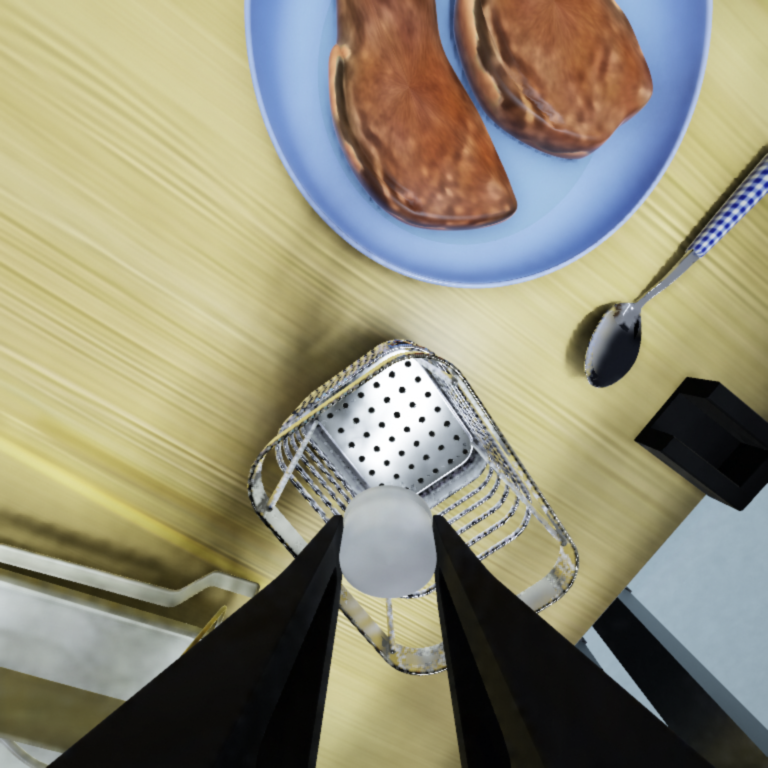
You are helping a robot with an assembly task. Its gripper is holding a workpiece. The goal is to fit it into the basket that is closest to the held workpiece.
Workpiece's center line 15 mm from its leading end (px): (387, 557)
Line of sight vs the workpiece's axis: 43 degrees

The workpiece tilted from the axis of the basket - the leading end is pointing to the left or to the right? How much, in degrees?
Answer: Right, 5 degrees

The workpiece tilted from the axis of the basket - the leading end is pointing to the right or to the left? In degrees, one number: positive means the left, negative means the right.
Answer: -5
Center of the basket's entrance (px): (409, 482)

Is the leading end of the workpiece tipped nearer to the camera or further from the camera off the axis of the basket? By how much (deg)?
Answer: Nearer, 8 degrees

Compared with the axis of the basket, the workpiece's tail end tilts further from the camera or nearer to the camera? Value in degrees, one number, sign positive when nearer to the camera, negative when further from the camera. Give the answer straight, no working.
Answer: -8
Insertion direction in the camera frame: [-0.05, -0.18, 0.98]

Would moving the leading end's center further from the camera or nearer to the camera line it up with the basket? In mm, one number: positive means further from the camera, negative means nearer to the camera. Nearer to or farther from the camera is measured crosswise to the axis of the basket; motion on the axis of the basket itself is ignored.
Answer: -2

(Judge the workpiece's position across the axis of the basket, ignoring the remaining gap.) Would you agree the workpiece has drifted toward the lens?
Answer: No
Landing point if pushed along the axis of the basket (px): (385, 492)
